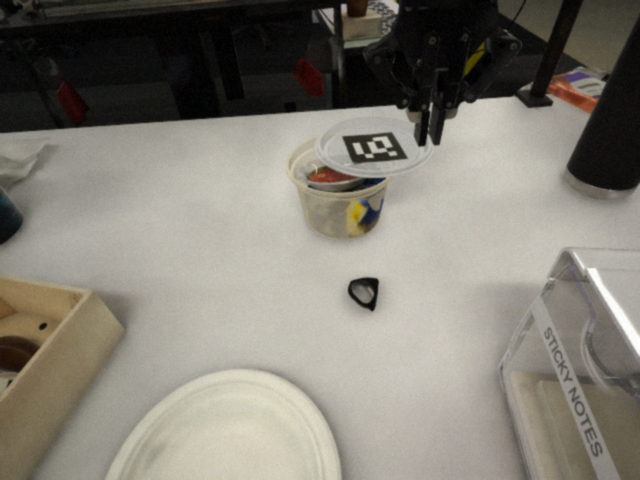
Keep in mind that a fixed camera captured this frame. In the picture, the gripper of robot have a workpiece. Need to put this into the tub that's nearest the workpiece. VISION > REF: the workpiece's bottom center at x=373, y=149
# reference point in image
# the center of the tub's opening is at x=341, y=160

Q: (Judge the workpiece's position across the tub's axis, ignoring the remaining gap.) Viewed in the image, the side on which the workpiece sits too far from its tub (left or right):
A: Right

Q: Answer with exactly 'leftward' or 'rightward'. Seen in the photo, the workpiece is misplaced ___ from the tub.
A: rightward

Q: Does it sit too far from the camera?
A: Yes.

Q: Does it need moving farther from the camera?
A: No.

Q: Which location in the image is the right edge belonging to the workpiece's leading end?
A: x=424, y=149

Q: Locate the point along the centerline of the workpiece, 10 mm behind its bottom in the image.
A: x=373, y=141

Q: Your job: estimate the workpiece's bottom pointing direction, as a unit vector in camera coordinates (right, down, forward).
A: [0.06, 0.72, 0.69]

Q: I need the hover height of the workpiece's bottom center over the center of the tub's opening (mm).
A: 3.5 mm

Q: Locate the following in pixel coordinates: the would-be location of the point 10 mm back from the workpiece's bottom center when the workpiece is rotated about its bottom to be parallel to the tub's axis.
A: x=373, y=141

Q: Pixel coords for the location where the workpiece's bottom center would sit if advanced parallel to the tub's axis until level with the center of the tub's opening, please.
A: x=372, y=152
